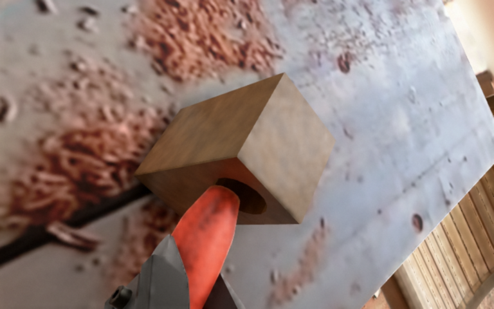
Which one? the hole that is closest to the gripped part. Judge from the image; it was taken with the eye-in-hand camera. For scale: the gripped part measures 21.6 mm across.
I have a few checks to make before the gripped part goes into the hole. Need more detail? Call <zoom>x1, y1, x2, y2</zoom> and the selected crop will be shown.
<zoom>140, 110, 330, 300</zoom>
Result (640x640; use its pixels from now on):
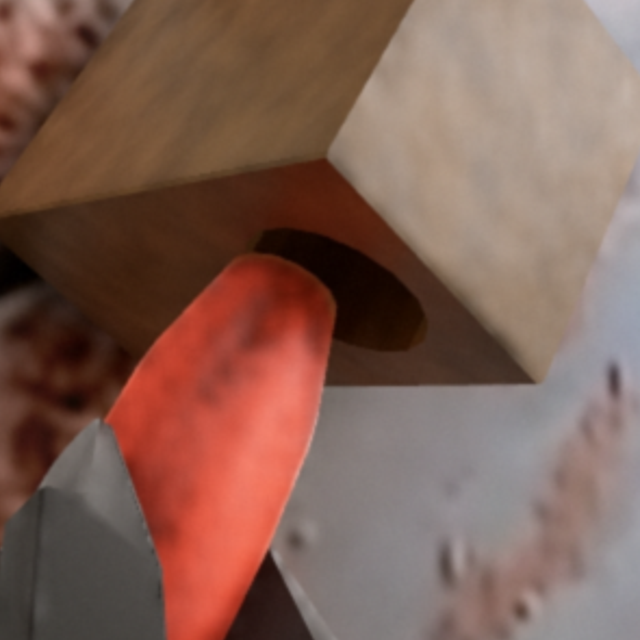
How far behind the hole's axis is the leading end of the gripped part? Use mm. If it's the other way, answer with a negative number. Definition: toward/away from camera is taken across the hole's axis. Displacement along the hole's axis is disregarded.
-2
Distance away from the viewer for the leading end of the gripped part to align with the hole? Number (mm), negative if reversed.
2
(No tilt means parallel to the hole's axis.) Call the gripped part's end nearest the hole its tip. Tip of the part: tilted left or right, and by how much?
Left by 2.1°
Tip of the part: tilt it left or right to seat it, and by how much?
Right by 2.1°
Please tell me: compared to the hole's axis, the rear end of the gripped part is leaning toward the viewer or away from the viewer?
toward
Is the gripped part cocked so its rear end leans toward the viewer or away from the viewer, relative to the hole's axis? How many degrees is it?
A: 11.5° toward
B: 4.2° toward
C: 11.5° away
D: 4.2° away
B
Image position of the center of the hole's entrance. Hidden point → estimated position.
(335, 292)
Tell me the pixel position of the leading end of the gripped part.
(282, 290)
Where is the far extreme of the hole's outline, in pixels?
(313, 329)
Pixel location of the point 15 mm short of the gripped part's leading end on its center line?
(229, 395)
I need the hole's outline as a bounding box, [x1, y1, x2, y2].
[245, 228, 428, 351]
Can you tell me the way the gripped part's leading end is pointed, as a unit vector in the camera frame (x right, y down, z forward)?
[0.36, -0.72, 0.59]
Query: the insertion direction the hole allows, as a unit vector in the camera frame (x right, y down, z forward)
[0.41, -0.74, 0.53]
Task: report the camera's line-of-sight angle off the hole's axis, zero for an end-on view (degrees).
63.7
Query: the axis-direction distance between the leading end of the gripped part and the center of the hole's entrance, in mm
4
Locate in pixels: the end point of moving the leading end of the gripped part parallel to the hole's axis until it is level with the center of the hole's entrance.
(297, 263)
